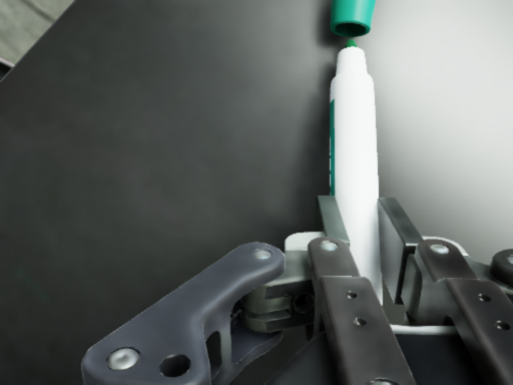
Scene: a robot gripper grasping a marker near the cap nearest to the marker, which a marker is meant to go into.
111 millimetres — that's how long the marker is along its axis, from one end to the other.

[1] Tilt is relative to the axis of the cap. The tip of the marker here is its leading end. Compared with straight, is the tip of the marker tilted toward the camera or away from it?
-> The tip is tilted 17° away from the camera.

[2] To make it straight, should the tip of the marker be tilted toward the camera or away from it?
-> The tip should be tilted 17° toward the camera.

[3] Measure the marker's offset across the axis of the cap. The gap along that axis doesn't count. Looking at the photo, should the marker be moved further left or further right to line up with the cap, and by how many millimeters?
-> Further left, 1 mm

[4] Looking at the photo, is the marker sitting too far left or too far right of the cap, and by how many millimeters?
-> Too far right, 1 mm

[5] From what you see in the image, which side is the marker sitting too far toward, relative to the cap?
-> The right

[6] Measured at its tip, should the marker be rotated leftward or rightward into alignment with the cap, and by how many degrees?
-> Rightward, 7°

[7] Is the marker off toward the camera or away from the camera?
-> away from the camera
